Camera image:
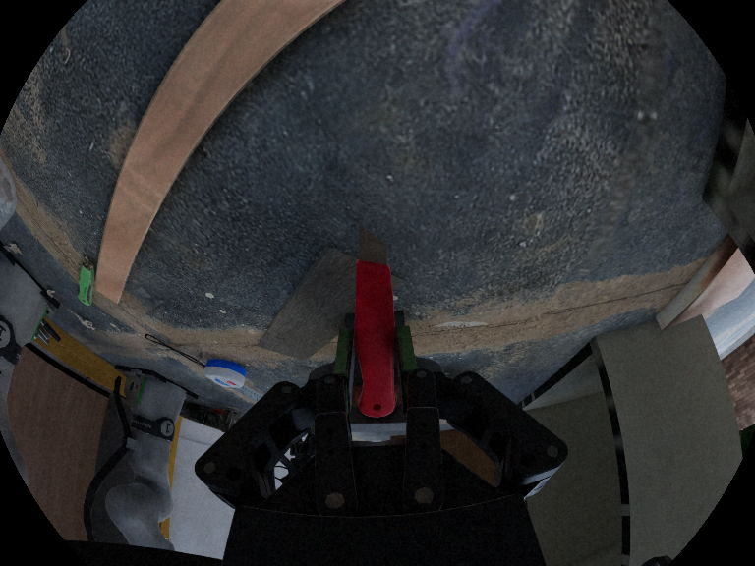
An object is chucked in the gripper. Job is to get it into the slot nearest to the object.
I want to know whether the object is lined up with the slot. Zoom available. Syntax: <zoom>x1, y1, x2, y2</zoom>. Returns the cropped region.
<zoom>290, 310, 450, 470</zoom>
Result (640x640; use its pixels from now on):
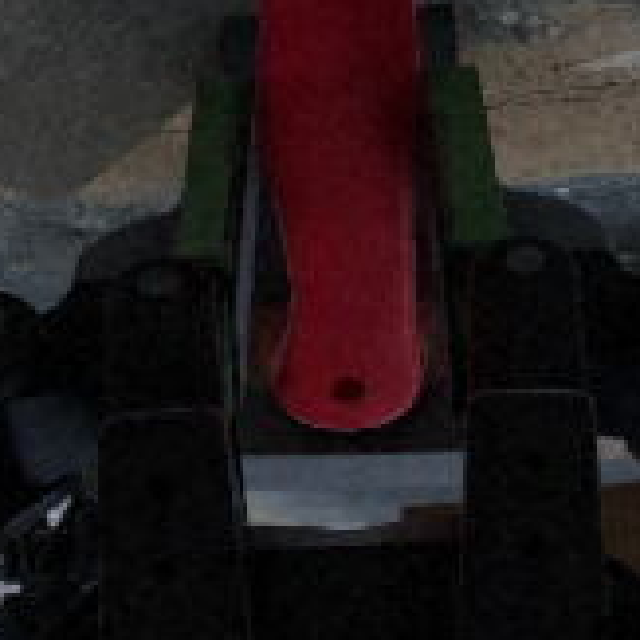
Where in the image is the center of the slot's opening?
(344, 345)
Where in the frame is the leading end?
(348, 417)
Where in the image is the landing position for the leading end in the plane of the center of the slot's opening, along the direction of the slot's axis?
(348, 418)
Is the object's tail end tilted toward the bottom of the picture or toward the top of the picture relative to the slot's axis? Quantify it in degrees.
24 degrees up
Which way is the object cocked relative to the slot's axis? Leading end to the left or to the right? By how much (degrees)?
0 degrees
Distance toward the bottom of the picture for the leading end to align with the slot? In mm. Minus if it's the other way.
-14
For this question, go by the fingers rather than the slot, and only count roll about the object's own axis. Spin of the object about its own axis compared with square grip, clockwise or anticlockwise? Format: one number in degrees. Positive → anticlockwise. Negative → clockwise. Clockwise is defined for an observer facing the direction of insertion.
0
